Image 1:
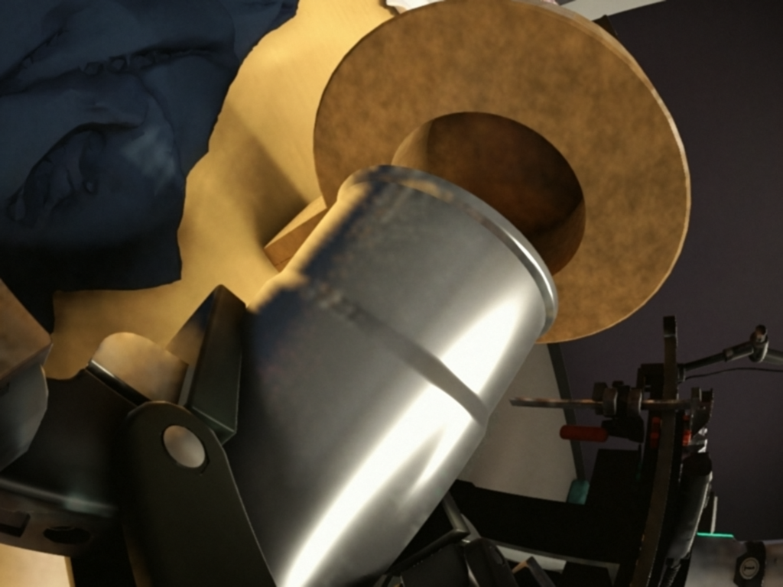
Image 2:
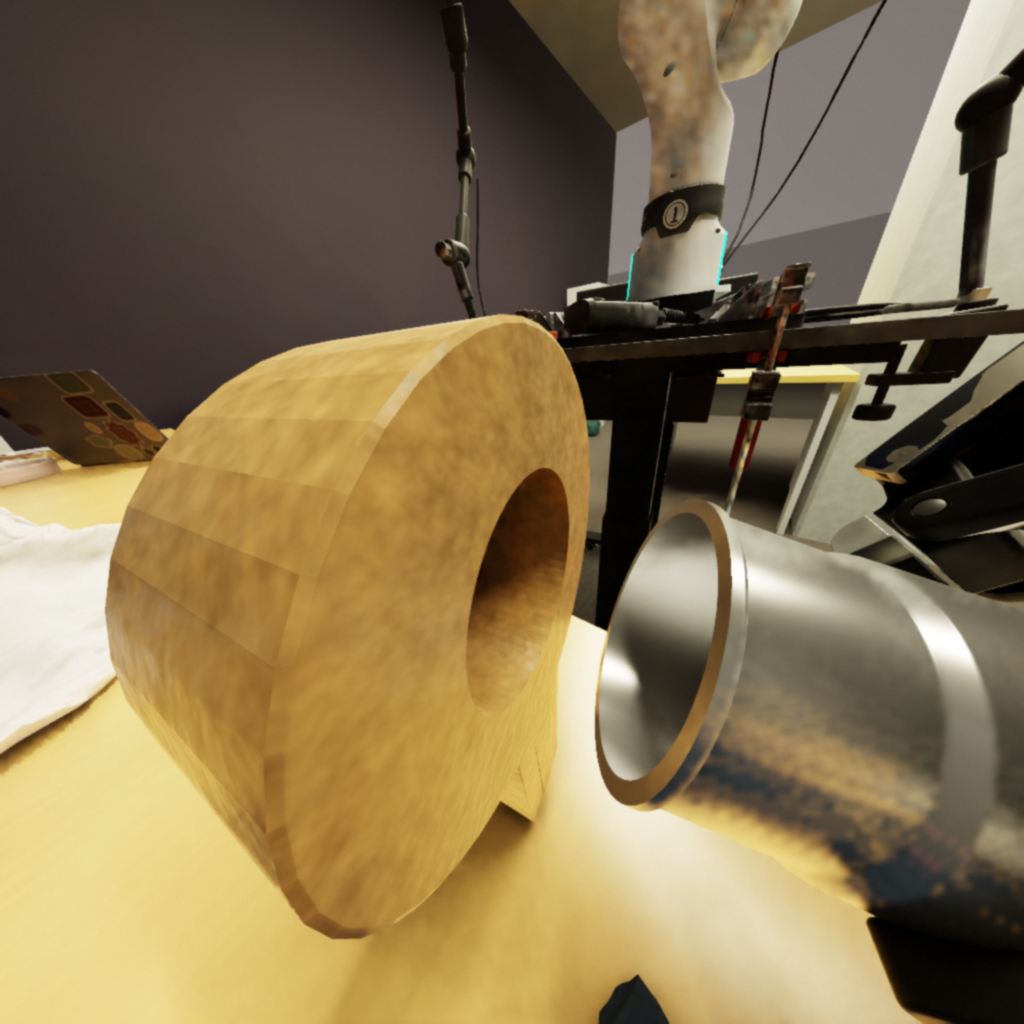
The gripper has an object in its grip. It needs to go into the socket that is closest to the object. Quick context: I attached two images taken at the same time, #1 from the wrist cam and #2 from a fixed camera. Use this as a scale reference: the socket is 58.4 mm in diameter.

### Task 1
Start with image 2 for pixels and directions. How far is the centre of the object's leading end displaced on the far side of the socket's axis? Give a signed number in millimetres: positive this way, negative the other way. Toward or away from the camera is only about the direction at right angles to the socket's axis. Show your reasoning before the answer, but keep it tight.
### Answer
Image 2: leading end at (642, 627), socket at (534, 584)
Image 1: leading end at (441, 263), socket at (481, 211)
Let g be the gap along the axis, d the offset away from image 2's camera, and s the offset downward in image 2
s ≈ 2.6 mm
In image 2 it looks 24.3 mm out along the axis: 0.95 g + 0.32 d - 0.01 s = 24.3
In image 1 it looks 15.1 mm out along the axis: 0.59 g + 0.8 d + 0.04 s = 15.1
Solving: g = 25.7 mm, d = -0.2 mm
Final answer: -0.2

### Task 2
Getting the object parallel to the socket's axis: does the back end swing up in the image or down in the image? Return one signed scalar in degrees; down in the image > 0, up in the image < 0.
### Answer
-6

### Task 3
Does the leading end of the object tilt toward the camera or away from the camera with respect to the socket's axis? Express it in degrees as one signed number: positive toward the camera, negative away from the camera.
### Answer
17

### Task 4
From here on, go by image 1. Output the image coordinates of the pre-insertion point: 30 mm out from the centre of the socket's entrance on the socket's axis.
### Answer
(444, 281)

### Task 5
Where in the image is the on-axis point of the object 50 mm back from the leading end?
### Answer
(310, 447)

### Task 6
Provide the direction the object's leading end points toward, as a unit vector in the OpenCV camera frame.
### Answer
[0.56, -0.77, 0.30]

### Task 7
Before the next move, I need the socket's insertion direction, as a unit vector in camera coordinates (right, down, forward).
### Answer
[0.45, -0.68, 0.58]

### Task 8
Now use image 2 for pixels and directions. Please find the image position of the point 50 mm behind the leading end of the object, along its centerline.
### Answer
(917, 736)

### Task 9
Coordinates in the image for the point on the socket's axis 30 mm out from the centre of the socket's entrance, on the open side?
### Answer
(666, 621)

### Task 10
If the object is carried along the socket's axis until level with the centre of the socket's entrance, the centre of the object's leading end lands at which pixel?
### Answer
(530, 595)

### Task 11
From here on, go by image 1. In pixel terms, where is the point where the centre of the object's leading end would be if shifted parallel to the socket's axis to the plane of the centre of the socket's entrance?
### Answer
(473, 206)

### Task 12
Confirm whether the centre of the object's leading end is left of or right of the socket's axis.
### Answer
left

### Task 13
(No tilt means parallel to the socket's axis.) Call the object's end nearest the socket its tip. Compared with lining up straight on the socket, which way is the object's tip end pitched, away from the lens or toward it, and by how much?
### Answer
Toward the lens, 18°

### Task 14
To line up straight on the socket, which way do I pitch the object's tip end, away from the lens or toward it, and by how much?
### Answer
Away from the lens, 18°

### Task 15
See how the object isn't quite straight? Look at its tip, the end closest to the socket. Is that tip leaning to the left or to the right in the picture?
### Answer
Right
